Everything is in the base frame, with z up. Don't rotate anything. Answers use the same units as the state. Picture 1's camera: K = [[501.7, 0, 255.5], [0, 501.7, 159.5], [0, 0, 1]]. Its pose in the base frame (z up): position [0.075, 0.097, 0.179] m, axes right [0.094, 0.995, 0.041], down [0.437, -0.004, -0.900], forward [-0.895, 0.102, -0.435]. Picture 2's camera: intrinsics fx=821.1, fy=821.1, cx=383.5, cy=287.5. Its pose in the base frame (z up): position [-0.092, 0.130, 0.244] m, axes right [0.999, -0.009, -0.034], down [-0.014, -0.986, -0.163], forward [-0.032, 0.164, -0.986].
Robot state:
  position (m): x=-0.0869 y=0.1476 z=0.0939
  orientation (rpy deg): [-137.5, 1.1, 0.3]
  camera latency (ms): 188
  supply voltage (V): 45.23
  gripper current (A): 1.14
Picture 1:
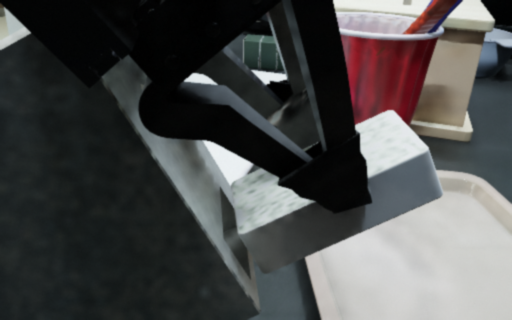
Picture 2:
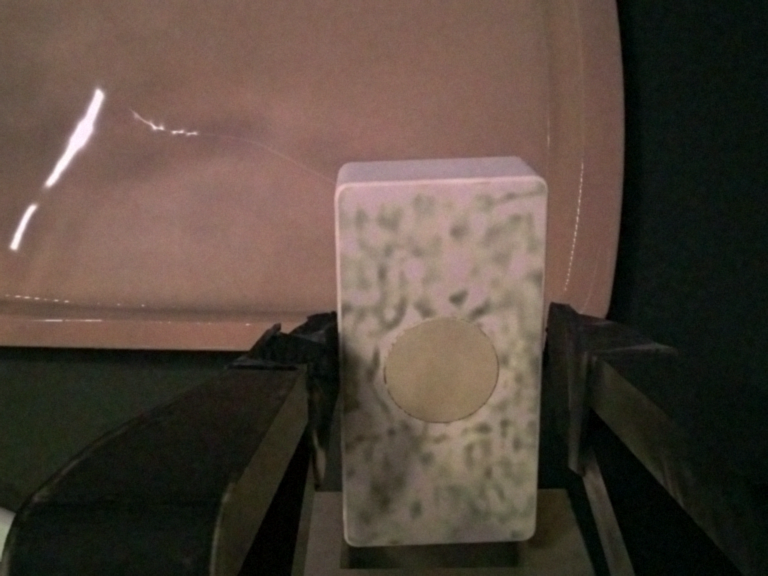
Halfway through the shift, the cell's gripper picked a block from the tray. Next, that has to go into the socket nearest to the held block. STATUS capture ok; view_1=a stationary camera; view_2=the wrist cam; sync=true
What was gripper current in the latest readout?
1.14 A
